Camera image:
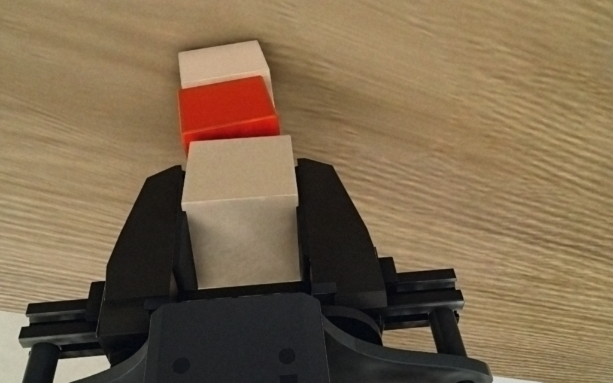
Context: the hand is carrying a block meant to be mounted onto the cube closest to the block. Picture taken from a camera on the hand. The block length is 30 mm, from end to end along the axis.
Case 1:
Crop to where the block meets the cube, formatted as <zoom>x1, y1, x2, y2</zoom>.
<zoom>130, 20, 360, 250</zoom>
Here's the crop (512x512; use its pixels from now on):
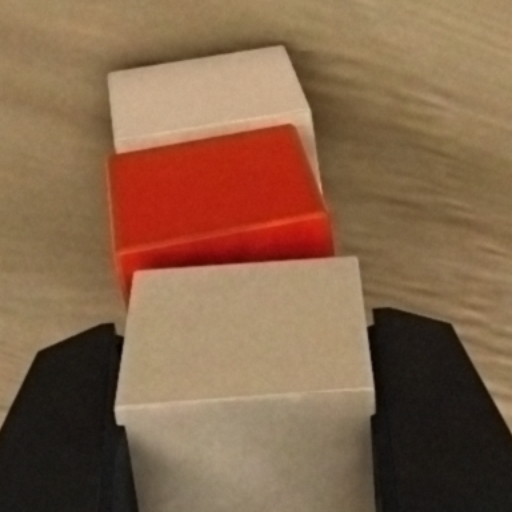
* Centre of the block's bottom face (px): (256, 354)
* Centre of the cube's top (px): (238, 320)
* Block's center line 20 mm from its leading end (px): (256, 445)
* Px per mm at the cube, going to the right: 7.2
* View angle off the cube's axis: 33°
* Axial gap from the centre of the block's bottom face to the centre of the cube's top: 6.2 mm
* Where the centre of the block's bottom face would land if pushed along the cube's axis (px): (250, 330)
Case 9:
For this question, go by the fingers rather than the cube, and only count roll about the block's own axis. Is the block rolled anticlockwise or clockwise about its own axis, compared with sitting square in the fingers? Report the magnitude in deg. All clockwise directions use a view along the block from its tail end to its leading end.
0°
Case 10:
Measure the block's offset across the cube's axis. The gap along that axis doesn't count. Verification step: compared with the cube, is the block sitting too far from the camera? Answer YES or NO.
YES
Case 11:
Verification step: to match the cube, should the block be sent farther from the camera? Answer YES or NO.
NO
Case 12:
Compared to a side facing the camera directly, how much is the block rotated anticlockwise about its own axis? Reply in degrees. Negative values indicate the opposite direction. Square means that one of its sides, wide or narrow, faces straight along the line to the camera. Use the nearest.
5
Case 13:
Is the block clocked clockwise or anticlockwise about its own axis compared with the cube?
Clockwise
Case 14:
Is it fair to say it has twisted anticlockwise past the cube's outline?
No
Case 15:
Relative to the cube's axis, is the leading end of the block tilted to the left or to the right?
Right
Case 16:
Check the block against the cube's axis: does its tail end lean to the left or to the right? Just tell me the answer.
Left
